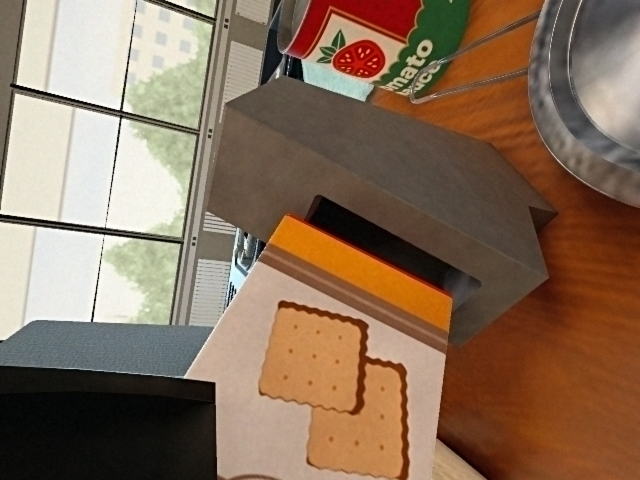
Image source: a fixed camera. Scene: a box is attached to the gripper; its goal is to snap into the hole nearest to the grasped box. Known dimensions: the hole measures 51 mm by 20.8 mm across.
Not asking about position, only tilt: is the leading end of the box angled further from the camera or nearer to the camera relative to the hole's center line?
Nearer
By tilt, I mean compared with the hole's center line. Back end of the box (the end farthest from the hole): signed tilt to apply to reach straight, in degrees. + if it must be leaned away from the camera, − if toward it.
-11°
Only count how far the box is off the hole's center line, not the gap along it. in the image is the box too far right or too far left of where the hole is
too far left
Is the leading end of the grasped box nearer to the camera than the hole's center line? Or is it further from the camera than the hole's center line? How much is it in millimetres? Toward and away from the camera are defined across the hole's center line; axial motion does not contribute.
0.5 mm nearer
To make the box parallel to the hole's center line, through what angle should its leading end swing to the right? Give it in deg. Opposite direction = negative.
0
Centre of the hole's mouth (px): (381, 262)
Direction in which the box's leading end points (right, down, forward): [0.34, -0.69, 0.64]
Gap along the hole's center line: 6.5 mm
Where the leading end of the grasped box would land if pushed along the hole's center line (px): (363, 255)
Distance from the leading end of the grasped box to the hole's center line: 5.6 mm
